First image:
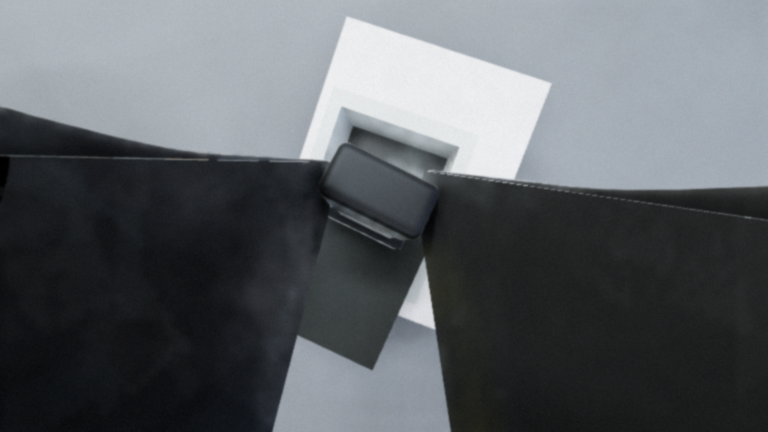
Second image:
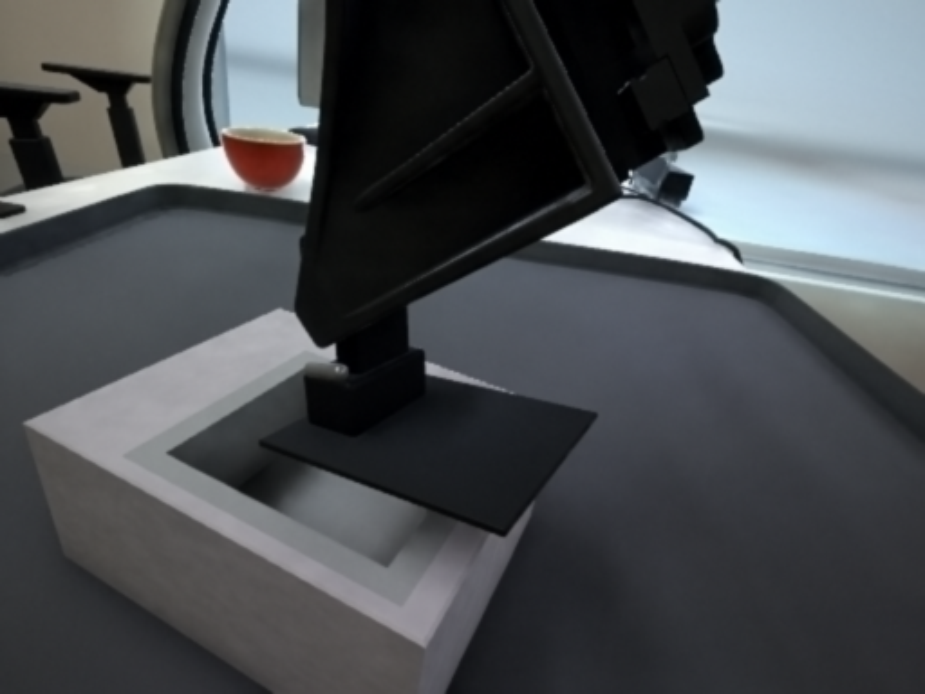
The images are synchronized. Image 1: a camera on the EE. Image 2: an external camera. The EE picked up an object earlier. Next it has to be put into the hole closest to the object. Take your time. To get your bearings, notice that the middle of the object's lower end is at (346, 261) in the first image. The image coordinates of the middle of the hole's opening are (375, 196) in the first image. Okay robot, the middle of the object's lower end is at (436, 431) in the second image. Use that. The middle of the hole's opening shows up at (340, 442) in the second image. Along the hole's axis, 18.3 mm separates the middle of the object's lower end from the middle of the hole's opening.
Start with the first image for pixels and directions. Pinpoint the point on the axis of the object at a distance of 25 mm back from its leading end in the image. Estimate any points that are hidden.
(342, 267)
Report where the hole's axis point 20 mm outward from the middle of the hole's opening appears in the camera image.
(370, 194)
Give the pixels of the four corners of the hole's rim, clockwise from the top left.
(341, 106), (459, 147), (408, 284), (295, 242)
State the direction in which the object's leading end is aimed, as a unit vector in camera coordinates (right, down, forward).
[-0.08, 0.11, 0.99]
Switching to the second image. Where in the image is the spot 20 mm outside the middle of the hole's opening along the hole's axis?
(342, 388)
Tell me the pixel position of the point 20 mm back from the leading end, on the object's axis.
(435, 363)
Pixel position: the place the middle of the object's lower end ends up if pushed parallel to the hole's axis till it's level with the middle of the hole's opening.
(429, 482)
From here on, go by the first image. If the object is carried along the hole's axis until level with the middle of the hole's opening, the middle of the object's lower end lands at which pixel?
(354, 253)
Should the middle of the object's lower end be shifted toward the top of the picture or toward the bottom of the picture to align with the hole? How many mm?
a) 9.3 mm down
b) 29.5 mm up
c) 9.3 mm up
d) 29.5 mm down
b
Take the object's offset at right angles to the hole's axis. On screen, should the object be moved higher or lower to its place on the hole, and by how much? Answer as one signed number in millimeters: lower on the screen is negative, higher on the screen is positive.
+29.5 mm
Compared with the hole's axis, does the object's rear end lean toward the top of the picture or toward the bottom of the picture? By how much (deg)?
9° up
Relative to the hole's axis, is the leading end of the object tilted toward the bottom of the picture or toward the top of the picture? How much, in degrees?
9° down
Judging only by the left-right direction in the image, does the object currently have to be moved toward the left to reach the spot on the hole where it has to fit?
No
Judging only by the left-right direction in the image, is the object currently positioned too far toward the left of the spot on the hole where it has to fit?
Yes
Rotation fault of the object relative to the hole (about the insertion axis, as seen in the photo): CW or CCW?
CW
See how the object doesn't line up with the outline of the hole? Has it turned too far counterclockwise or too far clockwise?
clockwise
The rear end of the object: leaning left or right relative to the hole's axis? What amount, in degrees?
9° right
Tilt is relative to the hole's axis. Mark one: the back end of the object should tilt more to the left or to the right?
left
